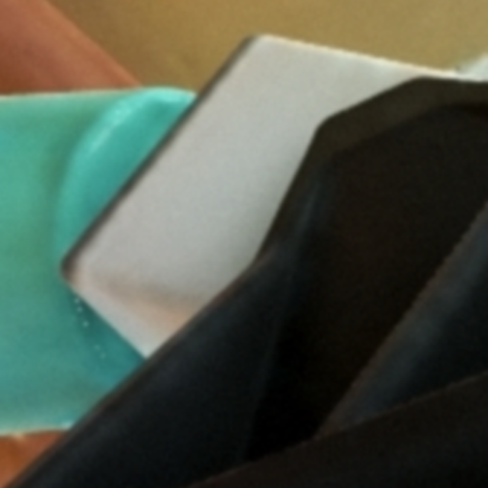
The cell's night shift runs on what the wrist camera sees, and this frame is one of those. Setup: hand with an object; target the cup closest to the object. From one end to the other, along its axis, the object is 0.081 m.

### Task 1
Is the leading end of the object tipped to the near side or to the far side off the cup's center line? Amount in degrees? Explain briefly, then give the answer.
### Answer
If it were straight, the object would be seen about 50° from end-on
It's seen about 32° from end-on
Its rear end leans 50 - 32 = 18° to the near side, so its leading end points to the far side
Final answer: Far side, 18°

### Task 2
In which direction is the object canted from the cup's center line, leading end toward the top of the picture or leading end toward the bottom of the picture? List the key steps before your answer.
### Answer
Leading end at (252, 246)
10 mm back along its center line: (300, 259)
If it were straight, that would be at (323, 241)
The difference has a component of 15.9 px toward the bottom of the picture
At about 9.26 px/mm, that's 15.9 / 9.26 = 1.7 mm
Its rear end leans asin(1.7 / 10) = 10° that way, so its leading end points toward the top of the picture
Final answer: Up

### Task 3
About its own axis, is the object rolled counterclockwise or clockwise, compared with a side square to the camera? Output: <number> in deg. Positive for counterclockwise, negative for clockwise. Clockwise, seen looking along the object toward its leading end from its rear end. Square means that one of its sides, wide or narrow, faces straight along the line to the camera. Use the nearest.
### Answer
-27
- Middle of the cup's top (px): (186, 250)
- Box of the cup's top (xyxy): [68, 88, 288, 414]
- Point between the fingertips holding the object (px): (460, 219)
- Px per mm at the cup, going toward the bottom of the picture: 8.7
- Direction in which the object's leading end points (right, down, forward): [-0.57, -0.08, 0.82]
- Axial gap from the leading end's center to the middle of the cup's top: 10.0 mm
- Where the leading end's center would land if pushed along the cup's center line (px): (186, 251)
